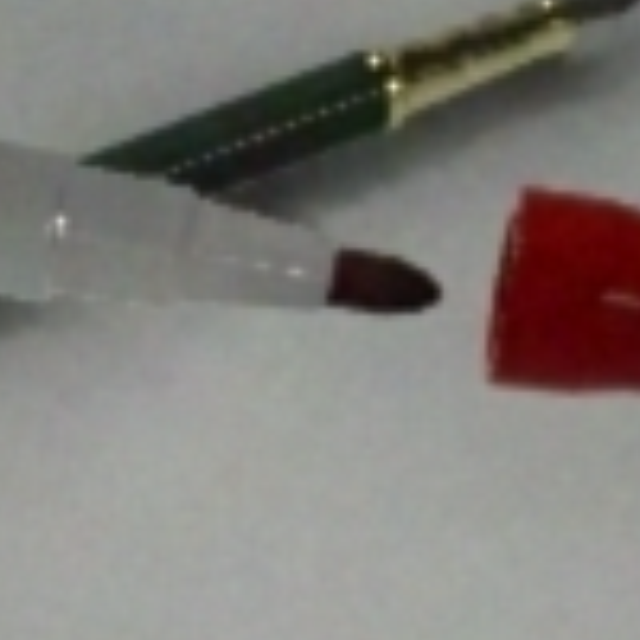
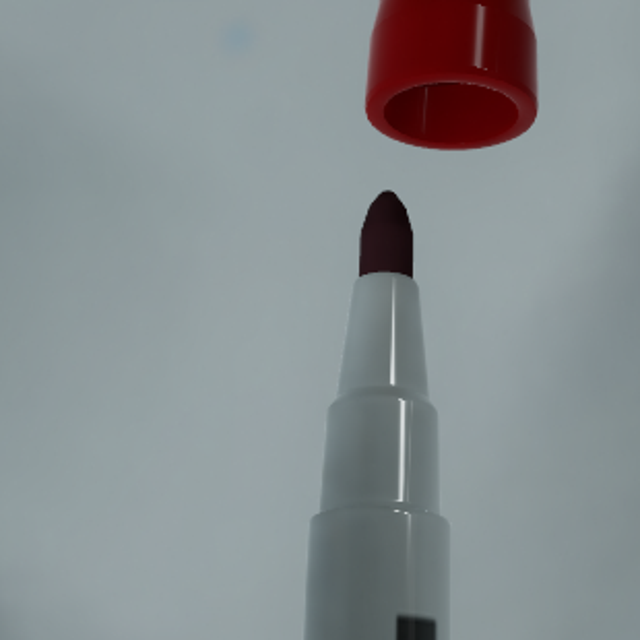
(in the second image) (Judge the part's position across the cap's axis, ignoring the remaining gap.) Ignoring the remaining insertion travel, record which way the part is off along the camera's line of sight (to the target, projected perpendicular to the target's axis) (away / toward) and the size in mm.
Away, 8.0 mm

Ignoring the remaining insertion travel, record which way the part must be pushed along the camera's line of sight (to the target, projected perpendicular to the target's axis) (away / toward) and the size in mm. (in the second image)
Toward, 8.0 mm

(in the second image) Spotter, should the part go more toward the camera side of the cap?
Yes

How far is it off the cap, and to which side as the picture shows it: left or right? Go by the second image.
5.0 mm to the left

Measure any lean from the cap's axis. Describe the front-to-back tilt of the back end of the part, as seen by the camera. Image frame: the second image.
Leaning toward the camera
